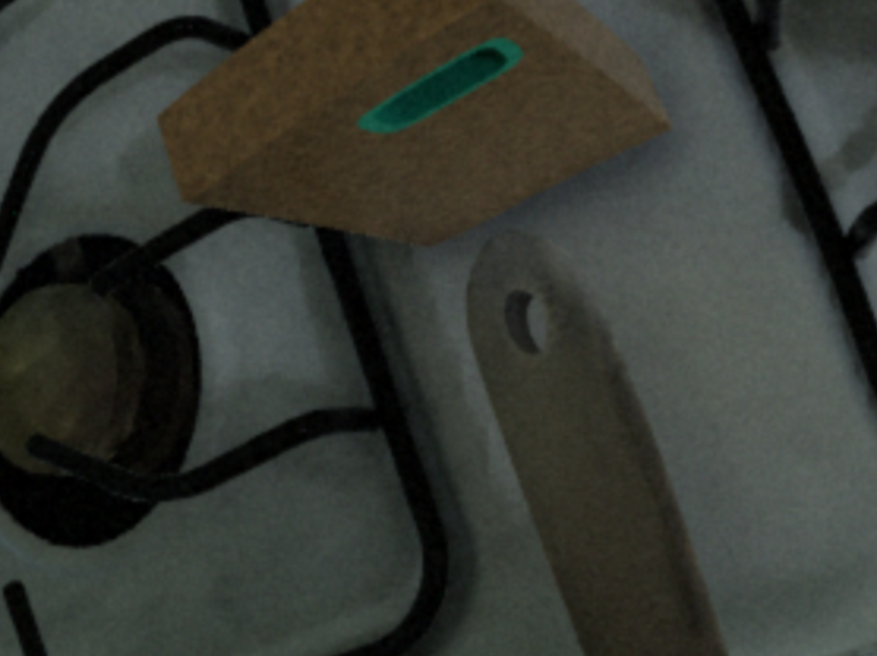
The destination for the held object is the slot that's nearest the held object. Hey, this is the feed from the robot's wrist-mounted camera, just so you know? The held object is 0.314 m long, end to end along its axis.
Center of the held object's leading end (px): (503, 238)
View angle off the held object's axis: 71°
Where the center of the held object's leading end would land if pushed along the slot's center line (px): (448, 98)
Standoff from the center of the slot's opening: 28.7 mm
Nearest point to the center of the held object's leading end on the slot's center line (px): (497, 230)

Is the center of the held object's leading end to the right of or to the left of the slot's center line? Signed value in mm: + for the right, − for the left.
0.5

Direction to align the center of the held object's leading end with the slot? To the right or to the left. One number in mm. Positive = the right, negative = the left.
-0.5

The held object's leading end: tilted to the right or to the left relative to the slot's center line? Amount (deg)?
0°
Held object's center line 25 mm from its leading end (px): (553, 372)
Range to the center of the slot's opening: 18.0 cm

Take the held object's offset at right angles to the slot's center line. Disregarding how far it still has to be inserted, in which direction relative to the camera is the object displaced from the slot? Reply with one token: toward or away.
away

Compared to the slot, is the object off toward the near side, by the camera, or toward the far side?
Toward the far side, 5.0 mm.
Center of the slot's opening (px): (441, 88)
